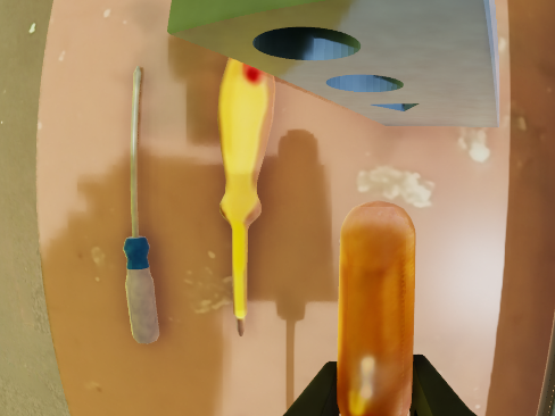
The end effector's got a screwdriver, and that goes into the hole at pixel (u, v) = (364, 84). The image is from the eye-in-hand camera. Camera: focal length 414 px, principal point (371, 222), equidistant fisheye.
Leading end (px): (378, 200)
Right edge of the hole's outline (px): (403, 85)
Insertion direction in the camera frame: [0.03, -0.99, -0.10]
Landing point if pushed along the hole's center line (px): (382, 71)
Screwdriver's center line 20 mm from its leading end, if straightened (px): (376, 278)

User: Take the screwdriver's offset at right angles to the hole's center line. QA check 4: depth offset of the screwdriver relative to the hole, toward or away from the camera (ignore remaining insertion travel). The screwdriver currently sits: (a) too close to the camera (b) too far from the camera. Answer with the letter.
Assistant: a

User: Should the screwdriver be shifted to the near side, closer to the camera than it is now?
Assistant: No

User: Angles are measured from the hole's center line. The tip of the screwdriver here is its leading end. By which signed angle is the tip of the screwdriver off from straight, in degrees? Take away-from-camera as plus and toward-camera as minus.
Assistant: +8°

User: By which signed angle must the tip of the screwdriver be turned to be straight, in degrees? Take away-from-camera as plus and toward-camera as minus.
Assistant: -8°
